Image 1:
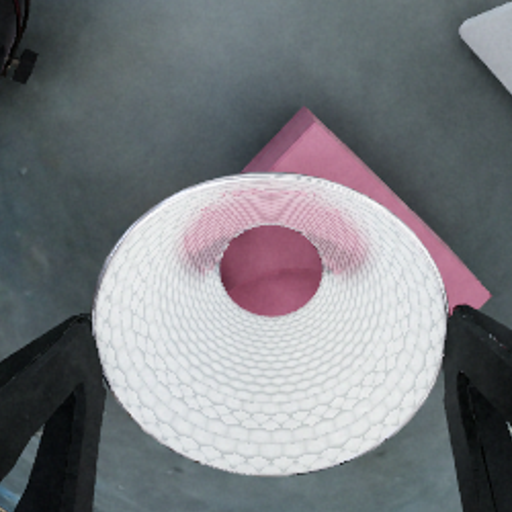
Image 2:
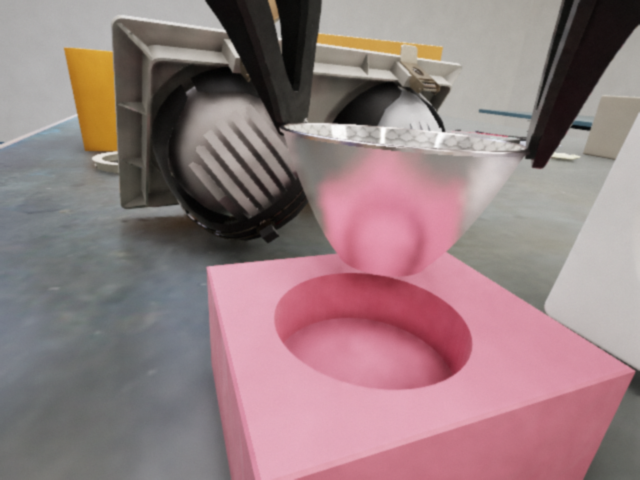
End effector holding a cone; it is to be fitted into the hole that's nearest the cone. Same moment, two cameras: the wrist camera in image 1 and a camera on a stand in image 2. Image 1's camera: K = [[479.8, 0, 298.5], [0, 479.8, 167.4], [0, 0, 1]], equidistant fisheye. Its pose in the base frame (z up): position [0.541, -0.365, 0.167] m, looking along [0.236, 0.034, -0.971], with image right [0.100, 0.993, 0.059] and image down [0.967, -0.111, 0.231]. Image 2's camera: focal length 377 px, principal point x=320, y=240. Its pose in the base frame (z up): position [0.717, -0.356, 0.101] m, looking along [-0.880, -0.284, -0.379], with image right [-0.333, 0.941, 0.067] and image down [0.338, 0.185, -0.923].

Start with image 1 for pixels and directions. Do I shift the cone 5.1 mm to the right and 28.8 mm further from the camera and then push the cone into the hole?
No. Tilt the cone's rear end 2 deg further from the camera, pivoting on its leading end. Then make that move, and slide it straight in.
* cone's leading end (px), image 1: x=271, y=272
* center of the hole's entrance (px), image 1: x=292, y=345
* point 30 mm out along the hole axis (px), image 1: x=298, y=409
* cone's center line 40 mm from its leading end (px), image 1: x=270, y=352
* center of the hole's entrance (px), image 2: x=370, y=317
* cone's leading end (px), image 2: x=381, y=257
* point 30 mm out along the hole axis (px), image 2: x=385, y=216
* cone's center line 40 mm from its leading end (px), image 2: x=398, y=137
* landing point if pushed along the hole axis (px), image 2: x=379, y=272
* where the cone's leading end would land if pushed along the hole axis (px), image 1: x=270, y=263
